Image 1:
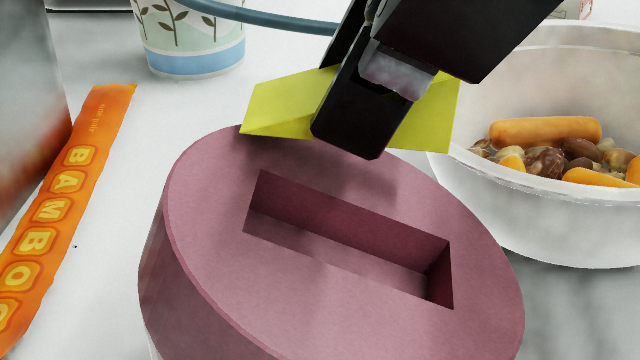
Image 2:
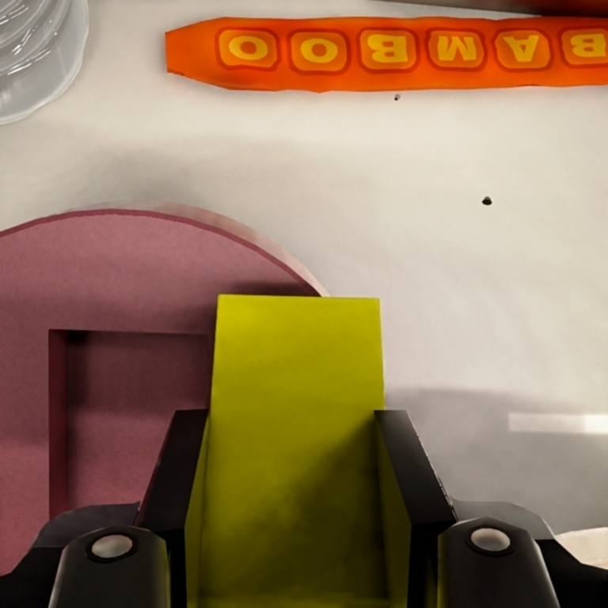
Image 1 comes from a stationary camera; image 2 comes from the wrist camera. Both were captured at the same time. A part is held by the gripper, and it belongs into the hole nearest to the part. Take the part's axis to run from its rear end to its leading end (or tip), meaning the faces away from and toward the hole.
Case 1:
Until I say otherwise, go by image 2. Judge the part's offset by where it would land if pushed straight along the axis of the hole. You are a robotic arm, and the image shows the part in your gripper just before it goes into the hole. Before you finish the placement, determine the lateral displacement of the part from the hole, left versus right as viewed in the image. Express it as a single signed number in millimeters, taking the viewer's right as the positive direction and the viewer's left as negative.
+31.2 mm
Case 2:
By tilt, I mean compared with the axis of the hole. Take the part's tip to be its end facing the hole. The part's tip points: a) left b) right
b
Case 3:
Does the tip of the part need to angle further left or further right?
Further left
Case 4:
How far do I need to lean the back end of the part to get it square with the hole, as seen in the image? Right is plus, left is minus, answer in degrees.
3°
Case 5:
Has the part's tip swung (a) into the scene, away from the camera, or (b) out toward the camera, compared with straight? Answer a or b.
a
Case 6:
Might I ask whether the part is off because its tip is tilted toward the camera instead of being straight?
No
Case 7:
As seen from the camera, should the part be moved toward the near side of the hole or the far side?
far
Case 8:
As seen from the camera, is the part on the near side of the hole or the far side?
near
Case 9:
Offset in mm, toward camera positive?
15.3 mm
